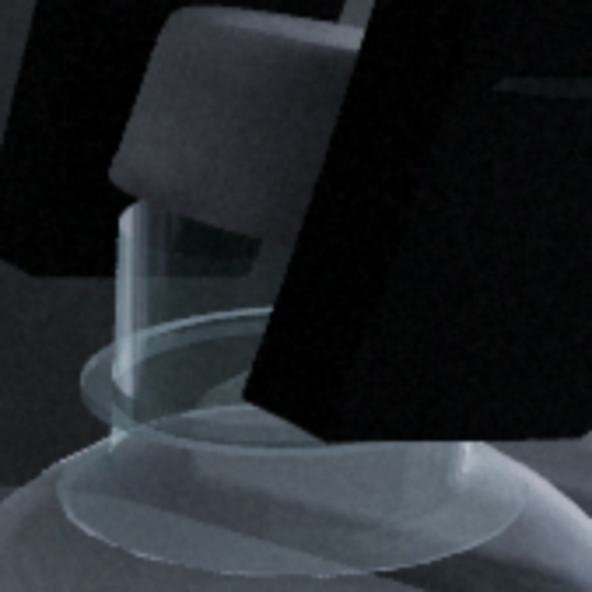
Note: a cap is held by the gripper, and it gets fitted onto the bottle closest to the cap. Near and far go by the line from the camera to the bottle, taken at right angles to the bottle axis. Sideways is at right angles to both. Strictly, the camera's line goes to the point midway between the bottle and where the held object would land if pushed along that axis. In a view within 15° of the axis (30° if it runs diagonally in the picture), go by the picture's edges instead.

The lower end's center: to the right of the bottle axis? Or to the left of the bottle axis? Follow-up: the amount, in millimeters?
right, 0.4 mm

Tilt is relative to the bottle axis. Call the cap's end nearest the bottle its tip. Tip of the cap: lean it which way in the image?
Right

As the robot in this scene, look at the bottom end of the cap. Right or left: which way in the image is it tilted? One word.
left

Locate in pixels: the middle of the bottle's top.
(290, 364)

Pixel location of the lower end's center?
(311, 217)

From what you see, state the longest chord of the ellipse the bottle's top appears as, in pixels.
436 px

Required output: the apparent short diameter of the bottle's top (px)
134 px

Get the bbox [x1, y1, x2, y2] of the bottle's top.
[83, 302, 519, 437]

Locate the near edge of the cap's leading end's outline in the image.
(316, 253)

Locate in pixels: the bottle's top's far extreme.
(296, 302)

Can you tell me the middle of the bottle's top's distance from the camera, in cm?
13.2 cm

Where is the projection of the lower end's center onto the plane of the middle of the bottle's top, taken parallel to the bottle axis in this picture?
(297, 364)

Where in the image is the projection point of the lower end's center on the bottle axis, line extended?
(304, 217)
